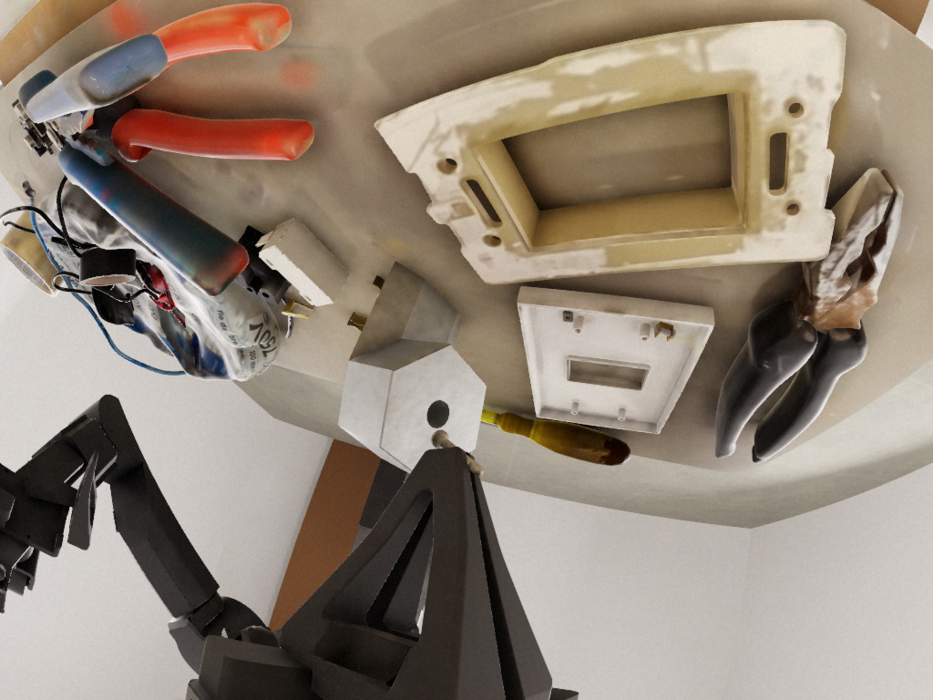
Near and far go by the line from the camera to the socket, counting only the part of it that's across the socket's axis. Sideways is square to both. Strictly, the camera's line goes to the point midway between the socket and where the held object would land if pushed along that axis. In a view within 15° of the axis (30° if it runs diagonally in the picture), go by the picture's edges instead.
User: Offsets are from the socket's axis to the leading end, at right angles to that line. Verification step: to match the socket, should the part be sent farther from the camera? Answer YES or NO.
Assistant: YES

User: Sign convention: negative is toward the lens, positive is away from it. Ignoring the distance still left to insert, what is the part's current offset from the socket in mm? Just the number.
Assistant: -7.2

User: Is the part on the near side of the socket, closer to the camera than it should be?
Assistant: Yes

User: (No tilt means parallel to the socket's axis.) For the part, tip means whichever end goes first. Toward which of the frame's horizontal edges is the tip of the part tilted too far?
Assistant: Toward the top edge

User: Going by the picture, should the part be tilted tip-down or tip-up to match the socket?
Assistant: tip-down

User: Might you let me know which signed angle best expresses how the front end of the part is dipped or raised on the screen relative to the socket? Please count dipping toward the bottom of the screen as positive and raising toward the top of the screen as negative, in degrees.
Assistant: -13.0°

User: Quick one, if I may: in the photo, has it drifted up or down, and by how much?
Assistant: Down, 7.6 mm

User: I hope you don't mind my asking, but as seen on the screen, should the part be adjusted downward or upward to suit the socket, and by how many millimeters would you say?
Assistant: Upward, 7.6 mm

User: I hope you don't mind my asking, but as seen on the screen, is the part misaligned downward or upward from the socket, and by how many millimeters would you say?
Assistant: Downward, 7.6 mm
